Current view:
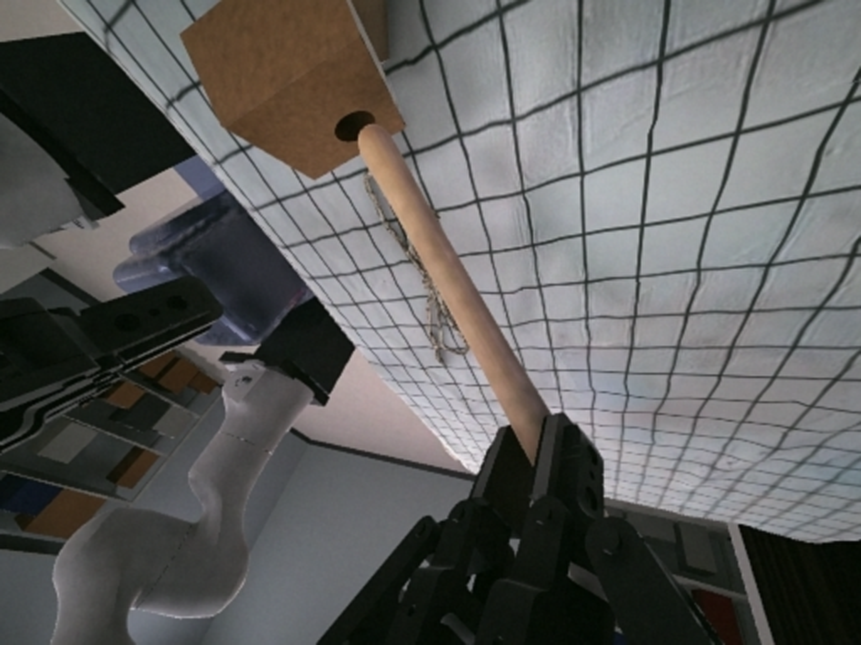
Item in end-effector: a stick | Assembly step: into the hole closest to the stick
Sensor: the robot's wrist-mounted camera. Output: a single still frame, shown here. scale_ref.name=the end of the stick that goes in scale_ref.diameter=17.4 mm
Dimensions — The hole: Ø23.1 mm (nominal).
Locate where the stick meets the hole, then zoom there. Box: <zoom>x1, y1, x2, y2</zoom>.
<zoom>250, 20, 550, 320</zoom>
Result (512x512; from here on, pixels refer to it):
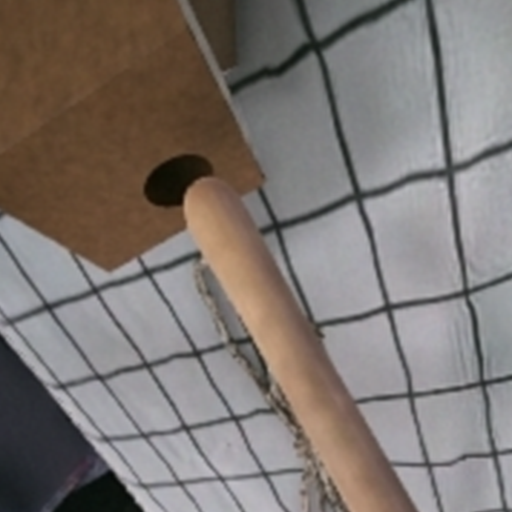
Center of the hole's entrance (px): [179, 182]
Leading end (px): [204, 195]
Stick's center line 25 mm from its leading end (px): [244, 265]
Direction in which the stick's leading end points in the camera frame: [-0.47, -0.87, 0.12]
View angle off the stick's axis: 50 deg
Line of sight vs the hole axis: 58 deg
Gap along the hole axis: 14.8 mm
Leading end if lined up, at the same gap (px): [198, 227]
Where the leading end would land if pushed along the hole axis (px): [183, 145]

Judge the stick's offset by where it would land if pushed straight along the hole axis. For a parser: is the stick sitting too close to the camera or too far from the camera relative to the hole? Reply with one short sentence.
It is too close to the camera.

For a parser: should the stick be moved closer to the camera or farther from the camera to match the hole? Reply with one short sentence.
It should be moved farther from the camera.

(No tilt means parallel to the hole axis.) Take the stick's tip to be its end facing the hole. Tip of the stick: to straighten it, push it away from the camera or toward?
Toward

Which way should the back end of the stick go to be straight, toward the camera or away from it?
Away from the camera, by 11°.

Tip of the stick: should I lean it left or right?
Right.

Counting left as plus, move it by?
5.4 mm

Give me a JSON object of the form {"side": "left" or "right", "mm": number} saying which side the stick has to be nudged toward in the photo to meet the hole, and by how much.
{"side": "left", "mm": 5.4}
